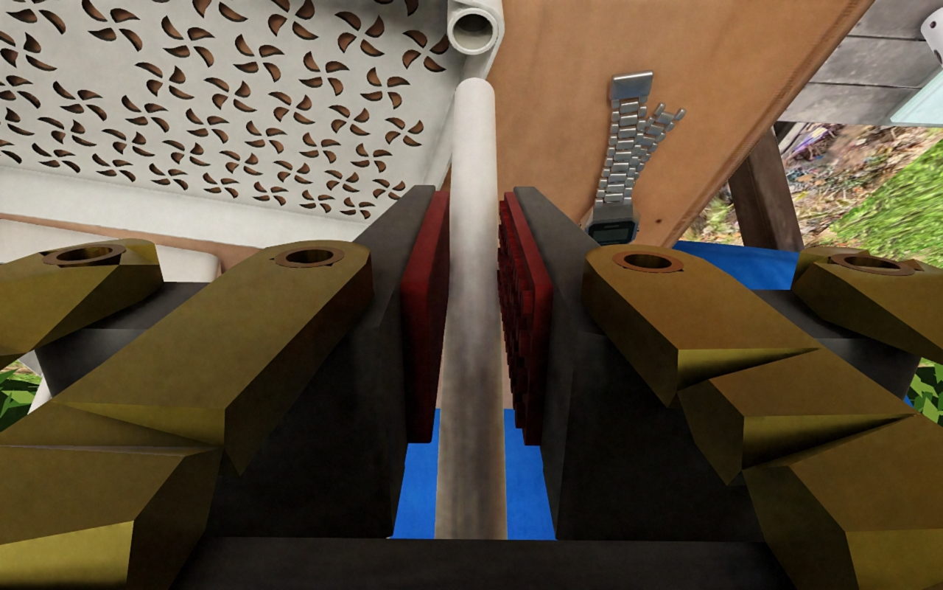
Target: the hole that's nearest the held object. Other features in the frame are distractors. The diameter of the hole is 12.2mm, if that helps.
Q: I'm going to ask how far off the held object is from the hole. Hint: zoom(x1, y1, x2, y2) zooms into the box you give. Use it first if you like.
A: zoom(370, 0, 620, 250)
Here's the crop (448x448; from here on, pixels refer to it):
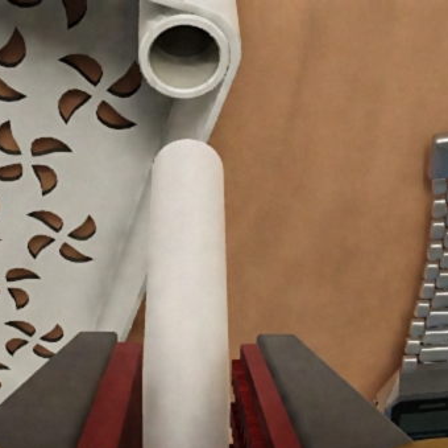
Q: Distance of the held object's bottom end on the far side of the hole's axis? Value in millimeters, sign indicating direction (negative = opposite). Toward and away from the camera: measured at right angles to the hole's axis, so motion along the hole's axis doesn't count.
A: 5.8
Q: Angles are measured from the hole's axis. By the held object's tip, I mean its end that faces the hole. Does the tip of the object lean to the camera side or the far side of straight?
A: It leans to the far side, by 9°.
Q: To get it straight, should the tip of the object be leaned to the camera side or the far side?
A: Lean it 9° to the camera side.
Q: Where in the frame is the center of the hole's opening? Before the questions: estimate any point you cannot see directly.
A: (184, 59)
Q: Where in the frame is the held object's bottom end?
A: (187, 171)
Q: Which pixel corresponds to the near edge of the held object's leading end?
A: (187, 138)
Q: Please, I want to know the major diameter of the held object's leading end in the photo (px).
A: 71 px
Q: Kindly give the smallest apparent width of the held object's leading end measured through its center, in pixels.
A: 64 px
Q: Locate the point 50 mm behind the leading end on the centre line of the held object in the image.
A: (185, 387)
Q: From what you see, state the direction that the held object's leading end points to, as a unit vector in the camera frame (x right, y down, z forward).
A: [0.01, -0.83, 0.56]
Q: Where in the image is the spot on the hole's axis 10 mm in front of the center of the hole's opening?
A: (185, 99)
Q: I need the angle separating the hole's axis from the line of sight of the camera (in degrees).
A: 37°
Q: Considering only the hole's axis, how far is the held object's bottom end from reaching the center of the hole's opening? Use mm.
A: 20.4 mm
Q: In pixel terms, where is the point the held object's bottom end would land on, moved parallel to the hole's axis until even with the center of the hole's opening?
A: (186, 88)
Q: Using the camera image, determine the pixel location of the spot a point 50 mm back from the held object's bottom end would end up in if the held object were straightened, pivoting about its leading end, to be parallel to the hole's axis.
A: (192, 420)
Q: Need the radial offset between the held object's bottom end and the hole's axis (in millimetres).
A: 5.8 mm
